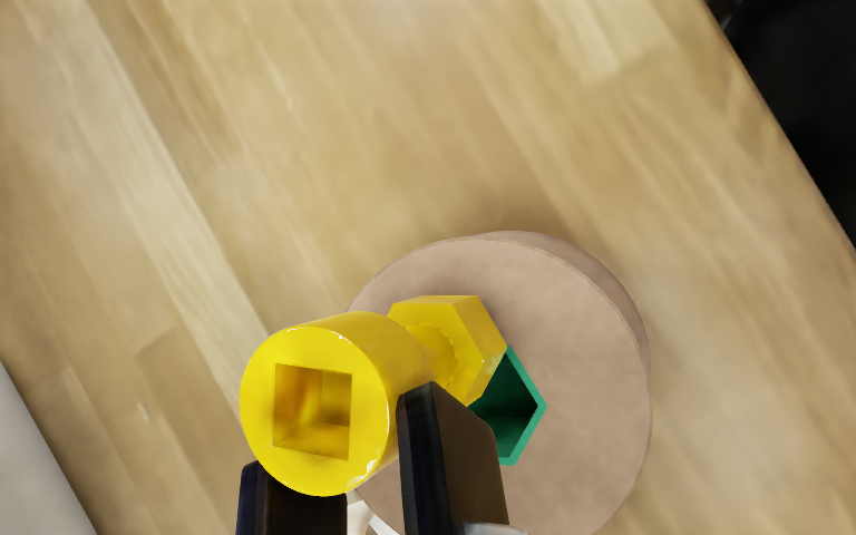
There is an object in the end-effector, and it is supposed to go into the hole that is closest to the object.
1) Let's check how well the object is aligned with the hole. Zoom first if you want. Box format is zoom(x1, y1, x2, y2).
zoom(230, 165, 600, 535)
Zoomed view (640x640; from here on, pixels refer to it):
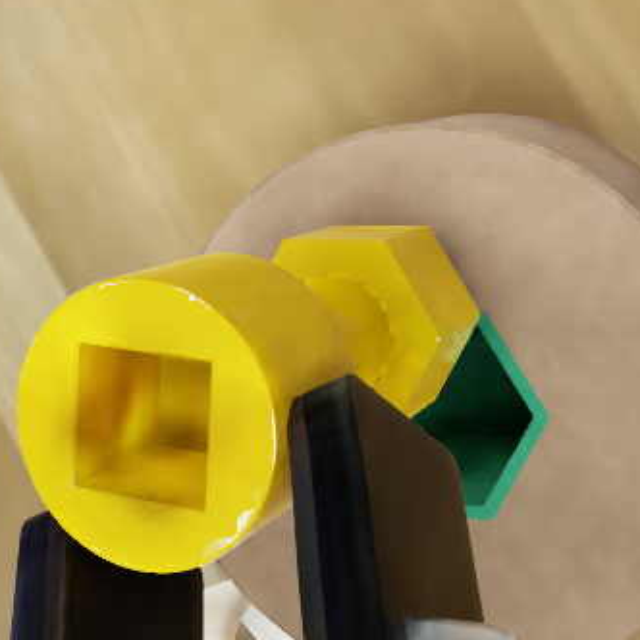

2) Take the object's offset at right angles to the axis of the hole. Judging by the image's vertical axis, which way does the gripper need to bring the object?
Down

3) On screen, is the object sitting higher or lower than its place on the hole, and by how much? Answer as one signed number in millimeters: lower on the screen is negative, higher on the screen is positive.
+14.9 mm

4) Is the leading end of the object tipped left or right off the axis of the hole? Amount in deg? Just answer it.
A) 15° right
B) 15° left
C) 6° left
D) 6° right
D

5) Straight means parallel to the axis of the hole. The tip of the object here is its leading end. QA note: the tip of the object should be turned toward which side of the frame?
Left

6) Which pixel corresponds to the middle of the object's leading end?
(384, 312)

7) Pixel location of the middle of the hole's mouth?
(428, 414)

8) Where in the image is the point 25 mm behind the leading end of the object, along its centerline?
(314, 345)

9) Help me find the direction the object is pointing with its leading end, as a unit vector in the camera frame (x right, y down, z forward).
[0.38, -0.07, 0.92]

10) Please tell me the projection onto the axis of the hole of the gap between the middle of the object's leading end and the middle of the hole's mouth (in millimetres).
2.0

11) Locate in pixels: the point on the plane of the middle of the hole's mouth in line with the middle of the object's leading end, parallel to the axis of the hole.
(387, 309)

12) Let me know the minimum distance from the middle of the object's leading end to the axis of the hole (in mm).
16.1
